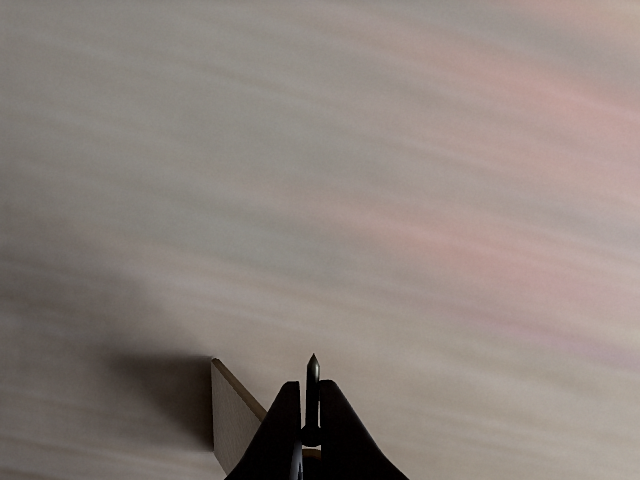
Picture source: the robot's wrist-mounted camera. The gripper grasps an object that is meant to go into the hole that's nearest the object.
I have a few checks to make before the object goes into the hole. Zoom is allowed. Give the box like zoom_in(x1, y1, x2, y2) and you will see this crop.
zoom_in(200, 280, 400, 480)
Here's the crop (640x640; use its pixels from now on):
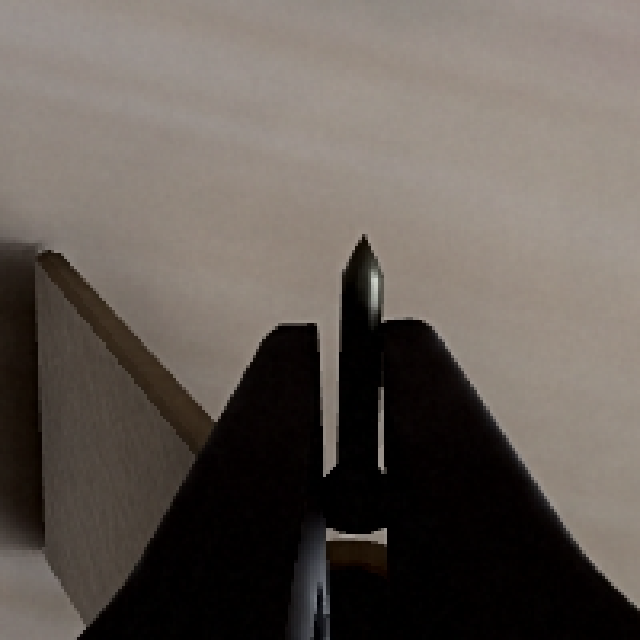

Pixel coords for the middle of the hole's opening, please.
(348, 600)

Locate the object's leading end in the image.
(355, 507)

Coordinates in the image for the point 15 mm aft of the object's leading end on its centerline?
(361, 303)

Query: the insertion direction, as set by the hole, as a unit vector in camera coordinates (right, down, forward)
[-0.02, 0.97, 0.25]

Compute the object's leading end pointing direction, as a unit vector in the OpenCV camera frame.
[-0.03, 0.97, 0.23]

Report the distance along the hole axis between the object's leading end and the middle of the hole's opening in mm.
6 mm

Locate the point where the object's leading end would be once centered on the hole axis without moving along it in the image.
(349, 525)

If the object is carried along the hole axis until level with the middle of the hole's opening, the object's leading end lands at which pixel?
(354, 580)

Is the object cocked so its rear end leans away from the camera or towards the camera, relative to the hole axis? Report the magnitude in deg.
1° away

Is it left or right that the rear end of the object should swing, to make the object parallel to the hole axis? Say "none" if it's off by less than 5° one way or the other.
none

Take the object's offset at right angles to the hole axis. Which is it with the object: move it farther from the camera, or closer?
Move it closer to the camera, 2 mm.

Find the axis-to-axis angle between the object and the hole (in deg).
2
